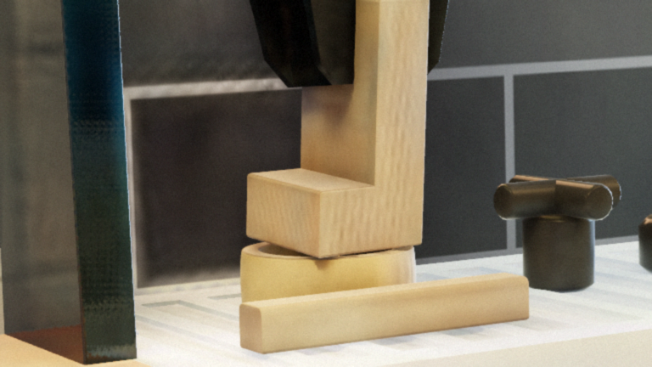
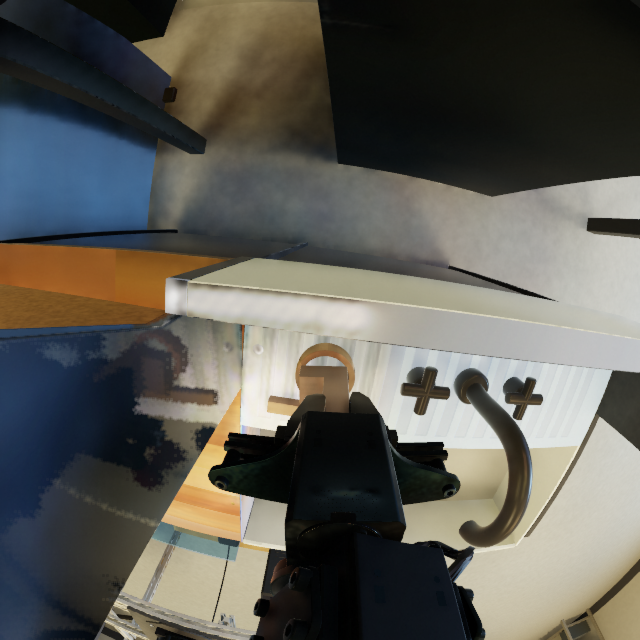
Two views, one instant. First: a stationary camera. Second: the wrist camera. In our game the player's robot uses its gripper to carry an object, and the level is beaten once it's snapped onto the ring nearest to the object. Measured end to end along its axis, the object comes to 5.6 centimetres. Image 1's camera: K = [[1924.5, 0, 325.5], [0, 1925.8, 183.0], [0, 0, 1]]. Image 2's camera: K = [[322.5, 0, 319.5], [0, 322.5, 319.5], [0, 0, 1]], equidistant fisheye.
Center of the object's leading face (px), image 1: [333, 241]
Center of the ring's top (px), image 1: [327, 248]
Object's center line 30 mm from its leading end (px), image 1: [336, 110]
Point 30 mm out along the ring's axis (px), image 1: [324, 118]
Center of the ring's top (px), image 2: [325, 378]
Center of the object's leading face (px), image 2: [323, 384]
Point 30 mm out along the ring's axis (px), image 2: [323, 400]
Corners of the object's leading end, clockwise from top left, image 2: [301, 364], [347, 366], [345, 402], [301, 400]
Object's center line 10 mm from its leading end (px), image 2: [323, 392]
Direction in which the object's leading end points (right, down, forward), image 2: [0.04, -0.34, 0.94]
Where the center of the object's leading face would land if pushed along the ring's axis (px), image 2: [323, 382]
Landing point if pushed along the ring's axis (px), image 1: [333, 250]
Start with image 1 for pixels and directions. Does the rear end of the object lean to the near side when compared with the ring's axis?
Yes
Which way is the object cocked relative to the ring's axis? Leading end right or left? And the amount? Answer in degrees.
Left, 3 degrees
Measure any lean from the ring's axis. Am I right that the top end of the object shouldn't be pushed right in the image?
Yes
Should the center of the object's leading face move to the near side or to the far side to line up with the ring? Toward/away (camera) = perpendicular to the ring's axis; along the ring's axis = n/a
Far side
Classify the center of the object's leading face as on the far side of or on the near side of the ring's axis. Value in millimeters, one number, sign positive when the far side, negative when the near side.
-3.2
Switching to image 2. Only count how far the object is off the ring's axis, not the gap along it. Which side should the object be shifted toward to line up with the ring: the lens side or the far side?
the lens side
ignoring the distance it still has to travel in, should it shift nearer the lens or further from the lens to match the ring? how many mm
nearer the lens, 3.4 mm
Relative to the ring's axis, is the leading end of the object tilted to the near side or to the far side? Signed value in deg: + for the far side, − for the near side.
-5
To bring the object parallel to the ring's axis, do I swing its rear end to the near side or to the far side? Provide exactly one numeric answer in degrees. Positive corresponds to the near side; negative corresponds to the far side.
5
